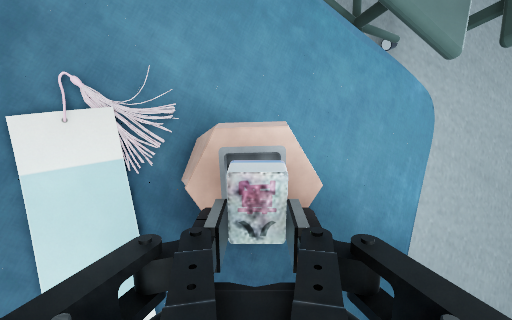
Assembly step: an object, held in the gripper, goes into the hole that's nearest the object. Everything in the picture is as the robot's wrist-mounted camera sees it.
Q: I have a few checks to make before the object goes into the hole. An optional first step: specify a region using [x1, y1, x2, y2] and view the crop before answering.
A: [170, 110, 320, 260]
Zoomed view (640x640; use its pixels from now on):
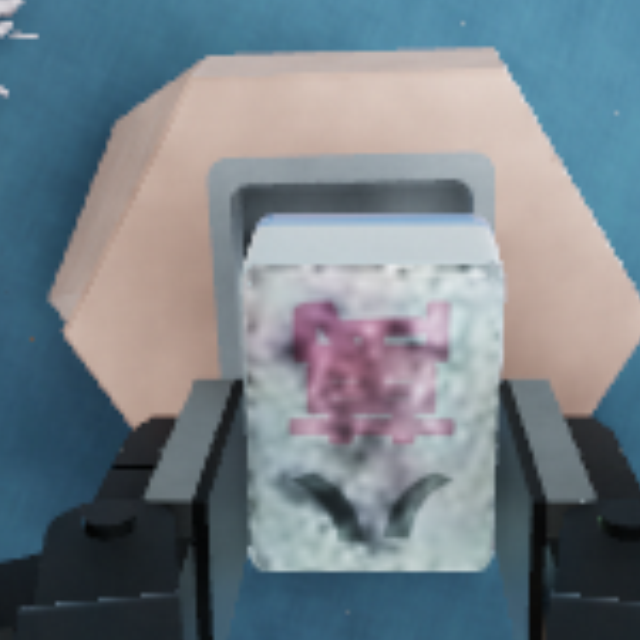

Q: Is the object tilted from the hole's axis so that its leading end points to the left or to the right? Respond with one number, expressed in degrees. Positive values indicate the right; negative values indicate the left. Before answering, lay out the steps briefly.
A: Leading end at (372, 358)
20 mm back along its center line: (372, 421)
If it were straight, that would be at (371, 422)
The difference has a component of 1.2 px to the right
At about 7.87 px/mm, that's 1.2 / 7.87 = 0.2 mm
Its rear end leans asin(0.2 / 20) = 1° that way, so its leading end points to the left
=> -1

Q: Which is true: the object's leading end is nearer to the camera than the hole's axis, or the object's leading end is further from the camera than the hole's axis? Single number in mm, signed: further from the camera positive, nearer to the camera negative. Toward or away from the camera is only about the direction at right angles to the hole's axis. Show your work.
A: Leading end at (372, 358), hole at (355, 328)
Gap along the axis ≈ 22.3 mm
Pushed straight in, it lands at (374, 301)
Its miss has a component of 26.9 px nearer to the camera
Scale that way ≈ 5.78 px/mm
Offset = 26.9 / 5.78 = 4.7 mm
=> -4.7

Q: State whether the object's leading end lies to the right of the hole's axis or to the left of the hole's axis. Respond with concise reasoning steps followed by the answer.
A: Leading end at (372, 358), hole at (355, 328)
Gap along the axis ≈ 22.3 mm
Pushed straight in, it lands at (374, 301)
Its miss has a component of 17.7 px to the right
Scale that way ≈ 6.2 px/mm
Offset = 17.7 / 6.2 = 2.9 mm
=> right

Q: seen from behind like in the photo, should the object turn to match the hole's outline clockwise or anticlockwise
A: anticlockwise

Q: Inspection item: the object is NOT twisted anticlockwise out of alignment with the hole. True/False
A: True
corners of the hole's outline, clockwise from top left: (228, 184), (472, 178), (473, 461), (246, 465)
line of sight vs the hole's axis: 22 degrees
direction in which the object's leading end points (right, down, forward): [0.01, -0.28, 0.96]
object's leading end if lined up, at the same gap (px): (351, 387)
